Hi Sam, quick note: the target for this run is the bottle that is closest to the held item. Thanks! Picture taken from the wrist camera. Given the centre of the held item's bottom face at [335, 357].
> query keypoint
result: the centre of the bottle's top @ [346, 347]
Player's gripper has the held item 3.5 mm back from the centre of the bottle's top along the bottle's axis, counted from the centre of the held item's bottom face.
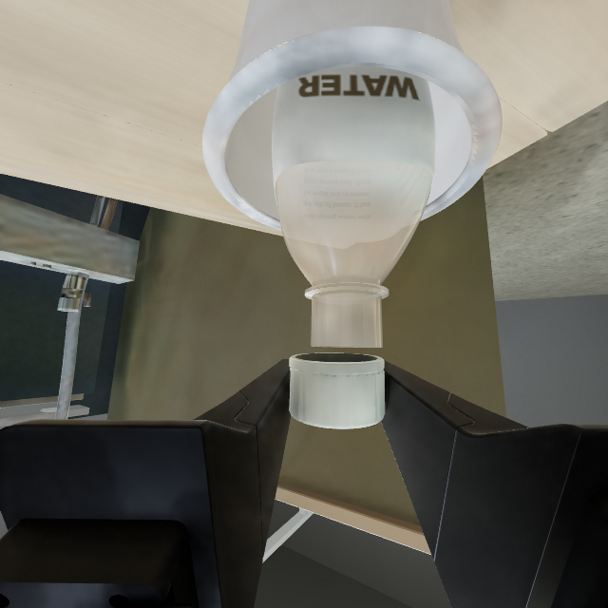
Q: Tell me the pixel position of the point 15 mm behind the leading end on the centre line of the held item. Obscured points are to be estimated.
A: [335, 401]

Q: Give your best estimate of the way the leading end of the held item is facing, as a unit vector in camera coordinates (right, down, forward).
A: [0.01, -1.00, 0.08]

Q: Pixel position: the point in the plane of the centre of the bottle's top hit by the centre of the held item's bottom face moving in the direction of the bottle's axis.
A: [335, 346]

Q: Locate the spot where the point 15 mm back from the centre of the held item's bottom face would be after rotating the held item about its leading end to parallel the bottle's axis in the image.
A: [335, 401]

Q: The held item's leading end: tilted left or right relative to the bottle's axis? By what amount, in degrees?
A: 0°

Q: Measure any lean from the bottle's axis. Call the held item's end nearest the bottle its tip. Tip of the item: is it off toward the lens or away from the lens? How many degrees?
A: Toward the lens, 6°

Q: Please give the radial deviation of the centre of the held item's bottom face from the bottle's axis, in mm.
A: 3.7 mm
